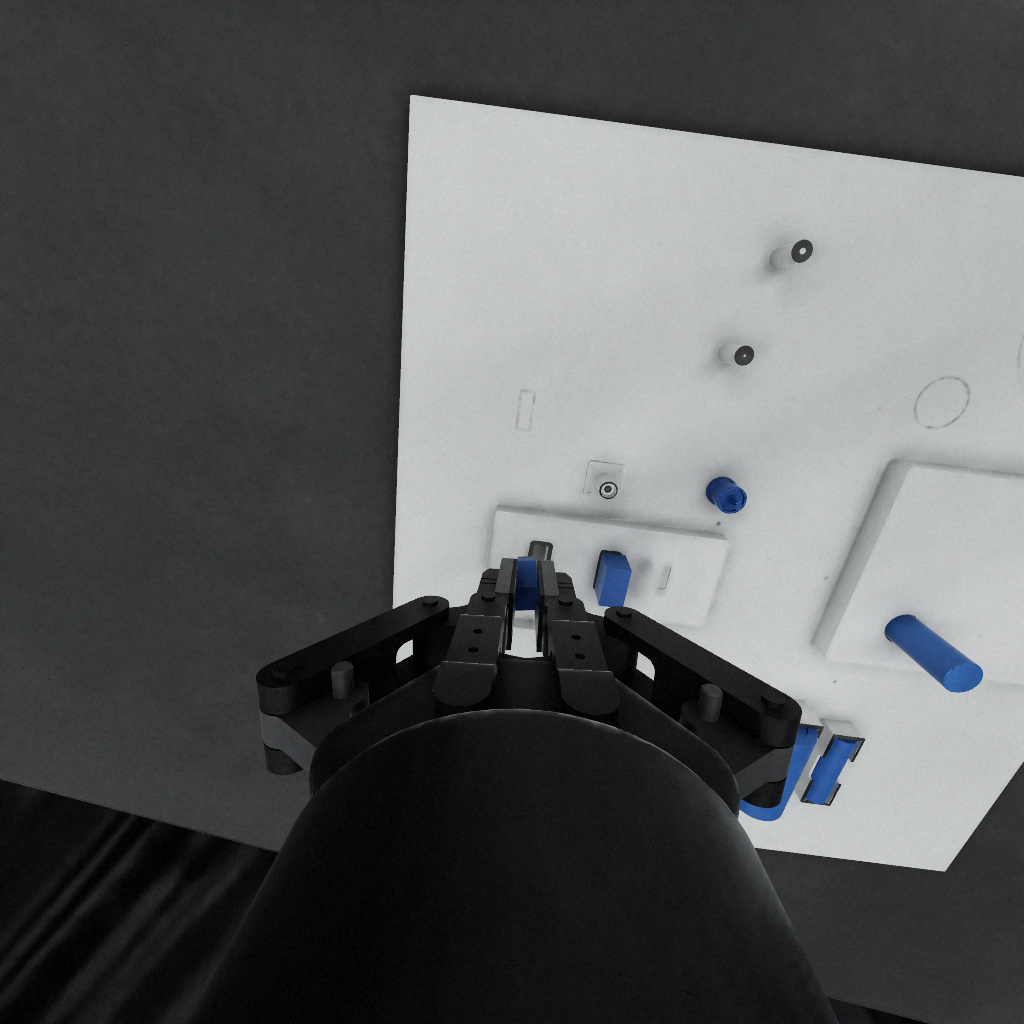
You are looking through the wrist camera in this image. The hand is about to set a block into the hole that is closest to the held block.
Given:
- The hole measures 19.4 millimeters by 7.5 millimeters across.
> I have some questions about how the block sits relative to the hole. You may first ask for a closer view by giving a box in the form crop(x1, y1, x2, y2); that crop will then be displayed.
crop(460, 470, 610, 620)
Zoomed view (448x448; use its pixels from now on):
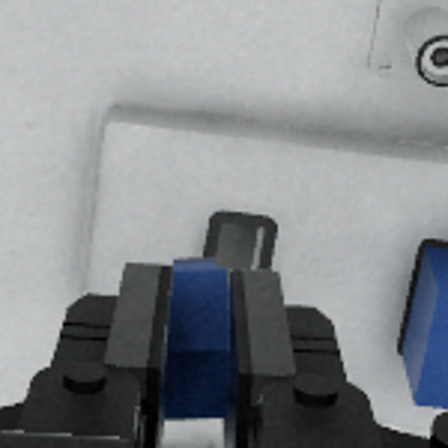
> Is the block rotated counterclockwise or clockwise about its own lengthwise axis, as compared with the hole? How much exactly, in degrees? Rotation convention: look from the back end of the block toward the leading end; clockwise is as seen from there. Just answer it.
Counterclockwise, 11 degrees
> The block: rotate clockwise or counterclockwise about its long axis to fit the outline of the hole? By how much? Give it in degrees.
Clockwise, 11 degrees
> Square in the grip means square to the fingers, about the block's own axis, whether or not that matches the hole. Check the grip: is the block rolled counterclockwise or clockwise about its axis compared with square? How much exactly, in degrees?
Counterclockwise, 6 degrees
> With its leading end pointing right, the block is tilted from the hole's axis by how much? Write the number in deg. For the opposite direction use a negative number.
-1
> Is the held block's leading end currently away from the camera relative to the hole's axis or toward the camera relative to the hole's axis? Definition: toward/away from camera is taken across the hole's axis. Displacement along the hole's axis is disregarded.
Toward
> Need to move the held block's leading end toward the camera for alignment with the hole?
No
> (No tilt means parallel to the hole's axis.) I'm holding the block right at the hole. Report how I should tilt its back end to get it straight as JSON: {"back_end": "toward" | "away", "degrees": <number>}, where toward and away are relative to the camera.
{"back_end": "away", "degrees": 9}
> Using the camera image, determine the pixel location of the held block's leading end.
(197, 314)
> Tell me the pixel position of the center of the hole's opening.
(234, 276)
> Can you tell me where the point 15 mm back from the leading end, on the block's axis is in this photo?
(197, 352)
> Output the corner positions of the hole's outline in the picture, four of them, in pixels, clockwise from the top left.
(220, 222), (265, 227), (248, 328), (205, 323)
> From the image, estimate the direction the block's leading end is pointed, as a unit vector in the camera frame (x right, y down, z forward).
[0.03, -0.22, 0.98]
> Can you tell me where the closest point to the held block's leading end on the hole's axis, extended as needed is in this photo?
(236, 360)
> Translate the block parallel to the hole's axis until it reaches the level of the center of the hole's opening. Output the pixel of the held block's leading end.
(199, 234)
